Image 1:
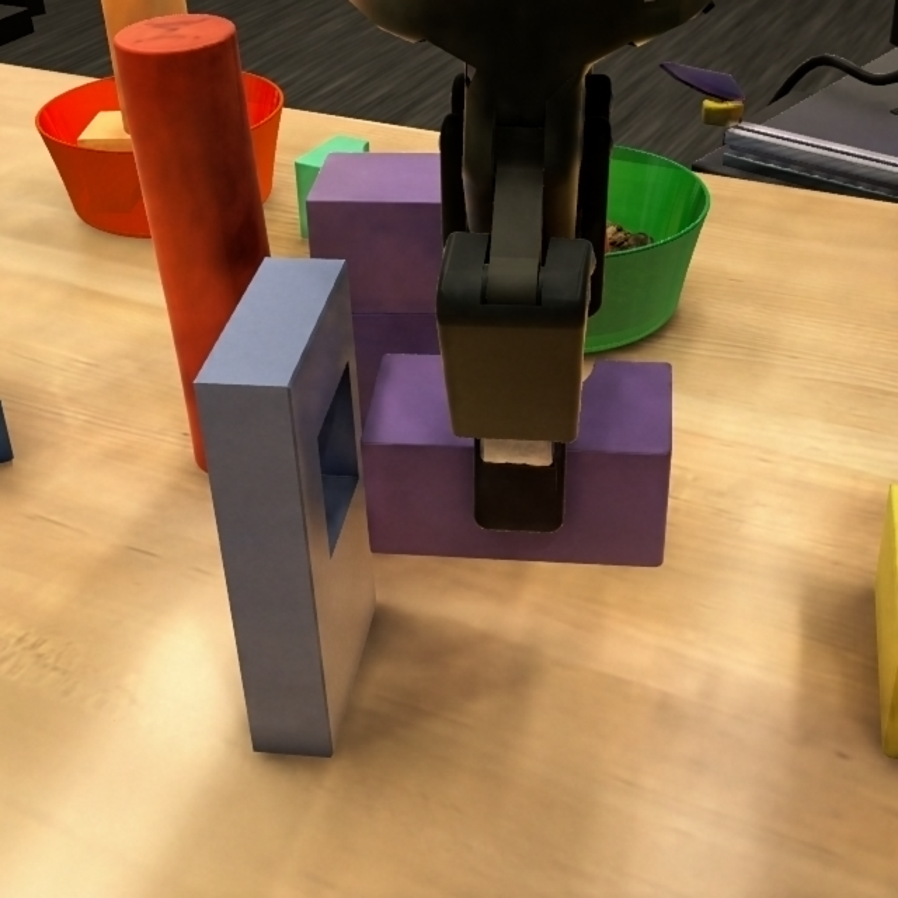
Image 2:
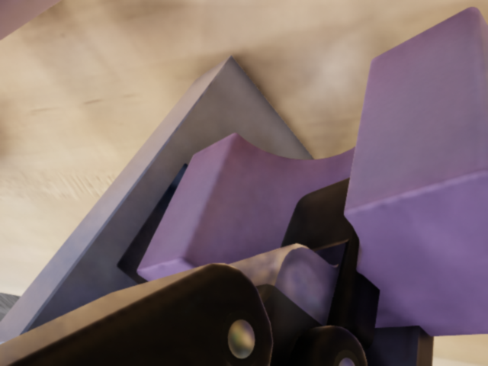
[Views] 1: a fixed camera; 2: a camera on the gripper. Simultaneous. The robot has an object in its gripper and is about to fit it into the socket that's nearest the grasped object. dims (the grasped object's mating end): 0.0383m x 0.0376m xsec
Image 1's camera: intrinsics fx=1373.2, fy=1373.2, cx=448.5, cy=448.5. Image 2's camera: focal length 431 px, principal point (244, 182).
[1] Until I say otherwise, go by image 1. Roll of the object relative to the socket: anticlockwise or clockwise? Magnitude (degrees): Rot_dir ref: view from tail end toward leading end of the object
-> anticlockwise, 6 deg
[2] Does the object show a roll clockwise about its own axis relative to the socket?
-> no
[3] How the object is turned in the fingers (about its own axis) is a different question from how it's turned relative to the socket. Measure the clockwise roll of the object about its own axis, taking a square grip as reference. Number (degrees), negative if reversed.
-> -6
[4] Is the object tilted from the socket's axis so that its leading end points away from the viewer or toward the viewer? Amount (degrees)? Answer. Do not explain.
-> toward, 1 deg
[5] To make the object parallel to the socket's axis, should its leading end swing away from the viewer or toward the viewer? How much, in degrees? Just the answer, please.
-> away, 1 deg
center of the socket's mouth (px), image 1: (339, 458)
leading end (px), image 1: (375, 452)
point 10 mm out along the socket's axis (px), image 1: (376, 460)
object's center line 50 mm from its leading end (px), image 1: (565, 461)
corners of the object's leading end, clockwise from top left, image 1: (381, 352), (391, 462), (369, 554), (356, 441)
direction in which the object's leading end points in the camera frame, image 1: [-0.99, -0.04, 0.12]
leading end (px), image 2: (216, 247)
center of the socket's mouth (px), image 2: (200, 251)
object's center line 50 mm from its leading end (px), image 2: (382, 200)
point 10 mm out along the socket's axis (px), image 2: (223, 245)
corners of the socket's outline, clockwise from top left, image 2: (185, 162), (262, 242), (216, 349), (115, 265)
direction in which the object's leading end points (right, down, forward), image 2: [-0.69, 0.28, 0.67]
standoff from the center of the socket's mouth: 0.94 cm
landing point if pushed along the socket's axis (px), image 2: (194, 253)
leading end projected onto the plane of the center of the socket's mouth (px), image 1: (340, 451)
